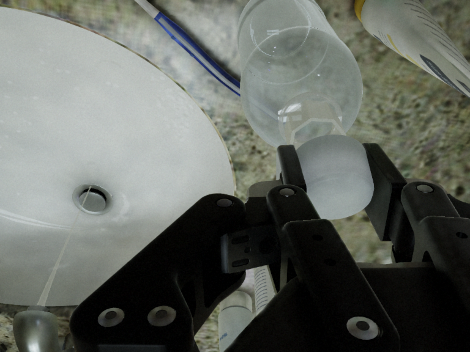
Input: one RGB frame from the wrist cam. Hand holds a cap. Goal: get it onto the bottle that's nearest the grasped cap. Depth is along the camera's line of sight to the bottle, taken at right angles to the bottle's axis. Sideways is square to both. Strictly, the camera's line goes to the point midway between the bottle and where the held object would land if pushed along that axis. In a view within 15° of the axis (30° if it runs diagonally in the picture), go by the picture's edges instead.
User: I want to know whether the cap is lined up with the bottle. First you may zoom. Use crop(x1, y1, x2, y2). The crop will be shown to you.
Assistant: crop(250, 100, 400, 250)
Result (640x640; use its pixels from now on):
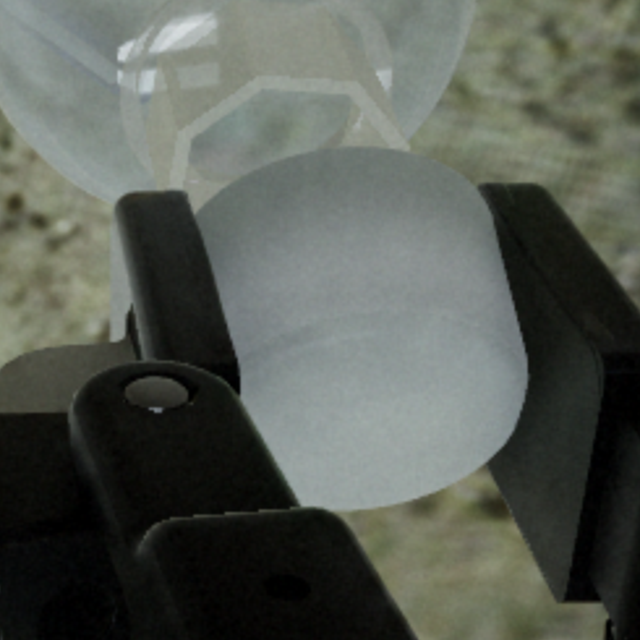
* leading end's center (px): [330, 258]
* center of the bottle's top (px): [285, 182]
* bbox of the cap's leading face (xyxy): [170, 145, 493, 356]
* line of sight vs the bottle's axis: 33 degrees
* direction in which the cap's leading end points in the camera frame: [0.00, -0.77, 0.64]
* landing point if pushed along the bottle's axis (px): [311, 200]
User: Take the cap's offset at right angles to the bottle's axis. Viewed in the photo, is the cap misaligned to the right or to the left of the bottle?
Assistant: Right
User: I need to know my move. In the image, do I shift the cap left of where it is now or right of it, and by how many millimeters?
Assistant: Left of it, 1.8 mm
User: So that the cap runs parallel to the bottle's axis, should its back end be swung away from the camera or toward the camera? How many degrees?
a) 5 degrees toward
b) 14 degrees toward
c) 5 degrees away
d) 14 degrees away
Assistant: b
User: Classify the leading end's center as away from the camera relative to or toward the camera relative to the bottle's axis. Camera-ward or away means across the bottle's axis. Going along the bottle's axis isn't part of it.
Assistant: away
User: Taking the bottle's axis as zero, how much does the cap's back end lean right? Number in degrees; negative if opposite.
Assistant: -5
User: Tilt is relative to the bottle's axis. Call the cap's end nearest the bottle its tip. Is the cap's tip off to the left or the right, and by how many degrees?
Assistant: The right, 5°
